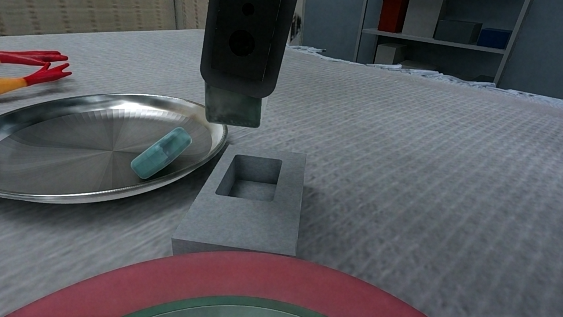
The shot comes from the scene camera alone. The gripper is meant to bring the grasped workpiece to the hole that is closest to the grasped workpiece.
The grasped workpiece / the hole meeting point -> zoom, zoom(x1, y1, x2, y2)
zoom(120, 50, 350, 280)
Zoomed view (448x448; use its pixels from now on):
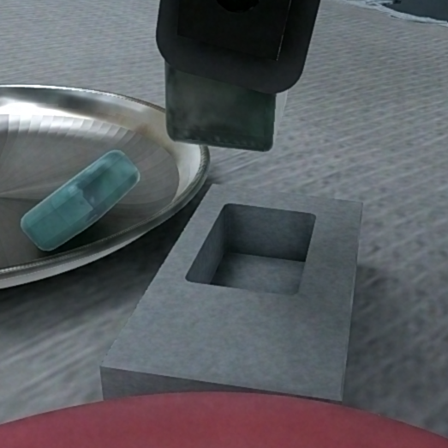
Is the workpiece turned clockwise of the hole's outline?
No.
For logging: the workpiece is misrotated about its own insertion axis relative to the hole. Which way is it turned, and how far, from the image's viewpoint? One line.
counterclockwise 4 degrees
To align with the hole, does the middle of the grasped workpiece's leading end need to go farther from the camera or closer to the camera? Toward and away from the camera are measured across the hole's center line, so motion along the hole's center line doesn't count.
Farther
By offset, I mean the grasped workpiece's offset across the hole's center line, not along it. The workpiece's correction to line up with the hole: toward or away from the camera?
Away
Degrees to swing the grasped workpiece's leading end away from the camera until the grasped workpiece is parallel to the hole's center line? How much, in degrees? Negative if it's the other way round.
0
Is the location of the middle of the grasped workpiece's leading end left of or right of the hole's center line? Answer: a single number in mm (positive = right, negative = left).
-5.8
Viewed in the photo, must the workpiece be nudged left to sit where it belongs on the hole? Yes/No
No
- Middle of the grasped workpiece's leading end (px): [232, 123]
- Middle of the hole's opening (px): [257, 244]
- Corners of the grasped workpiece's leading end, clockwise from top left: [200, 95], [286, 104], [271, 157], [165, 146]
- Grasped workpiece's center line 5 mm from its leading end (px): [233, 98]
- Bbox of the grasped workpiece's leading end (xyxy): [165, 95, 286, 157]
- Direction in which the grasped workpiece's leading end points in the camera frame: [-0.09, 0.88, 0.47]
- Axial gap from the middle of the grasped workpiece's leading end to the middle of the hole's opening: 33.7 mm
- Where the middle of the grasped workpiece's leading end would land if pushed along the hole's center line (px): [230, 270]
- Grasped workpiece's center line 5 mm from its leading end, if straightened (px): [233, 97]
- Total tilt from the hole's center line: 1°
